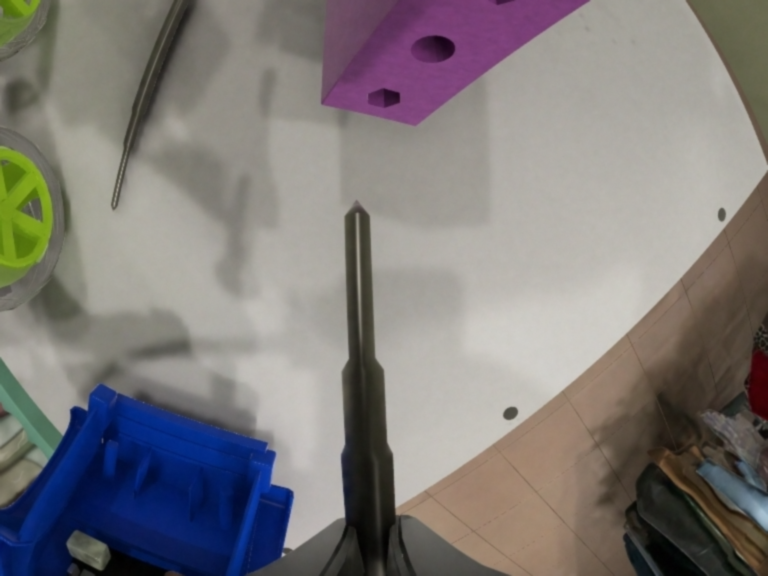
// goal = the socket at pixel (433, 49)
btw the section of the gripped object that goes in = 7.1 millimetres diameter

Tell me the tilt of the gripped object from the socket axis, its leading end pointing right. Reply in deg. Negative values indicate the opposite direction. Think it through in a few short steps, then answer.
Leading end at (356, 199)
50 mm back along its center line: (368, 485)
If it were straight, that would be at (365, 485)
The difference has a component of 2.9 px right
At about 5.75 px/mm, that's 2.9 / 5.75 = 0.5 mm
Its rear end leans asin(0.5 / 50) = 1° that way, so its leading end points left
Answer: -1

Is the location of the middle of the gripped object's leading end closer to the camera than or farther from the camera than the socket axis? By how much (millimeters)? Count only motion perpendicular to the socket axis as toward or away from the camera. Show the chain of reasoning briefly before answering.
Leading end at (356, 199), socket at (433, 49)
Gap along the axis ≈ 29.5 mm
Pushed straight in, it lands at (355, 66)
Its miss has a component of 12.8 px farther from the camera
Scale that way ≈ 3.06 px/mm
Offset = 12.8 / 3.06 = 4.2 mm
Answer: Farther, 4.2 mm

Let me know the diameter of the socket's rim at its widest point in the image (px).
45 px

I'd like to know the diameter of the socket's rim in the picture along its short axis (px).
27 px

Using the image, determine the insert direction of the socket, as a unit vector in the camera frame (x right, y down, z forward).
[-0.03, -0.99, 0.11]

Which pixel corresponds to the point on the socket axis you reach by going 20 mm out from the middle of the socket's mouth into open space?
(442, 136)

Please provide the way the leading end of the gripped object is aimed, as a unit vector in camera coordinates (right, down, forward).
[-0.04, -0.99, 0.10]

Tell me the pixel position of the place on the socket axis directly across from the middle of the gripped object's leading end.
(447, 187)
